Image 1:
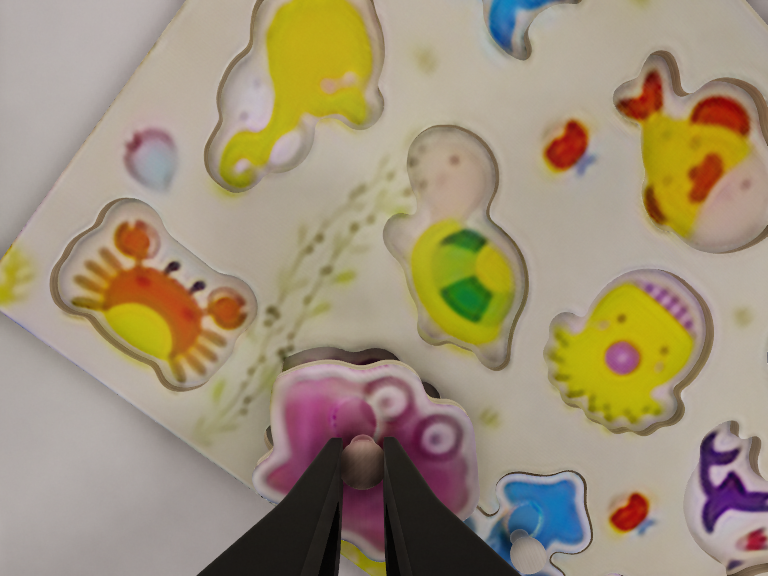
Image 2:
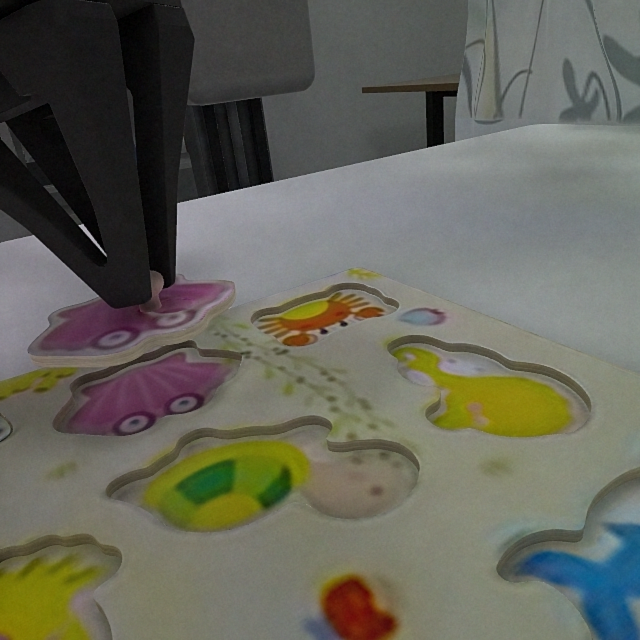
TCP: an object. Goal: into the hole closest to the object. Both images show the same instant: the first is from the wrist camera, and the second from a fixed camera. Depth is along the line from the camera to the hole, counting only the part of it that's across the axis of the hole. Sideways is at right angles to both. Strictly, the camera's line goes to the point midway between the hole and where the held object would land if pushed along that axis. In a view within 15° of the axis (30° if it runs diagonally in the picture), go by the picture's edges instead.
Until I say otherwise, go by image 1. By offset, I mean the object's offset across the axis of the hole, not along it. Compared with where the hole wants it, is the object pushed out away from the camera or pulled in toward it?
Pulled in
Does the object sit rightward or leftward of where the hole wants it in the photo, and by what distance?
Rightward, 3 mm
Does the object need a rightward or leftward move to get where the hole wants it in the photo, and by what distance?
Leftward, 3 mm
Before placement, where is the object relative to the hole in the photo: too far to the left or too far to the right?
It's too far to the right.
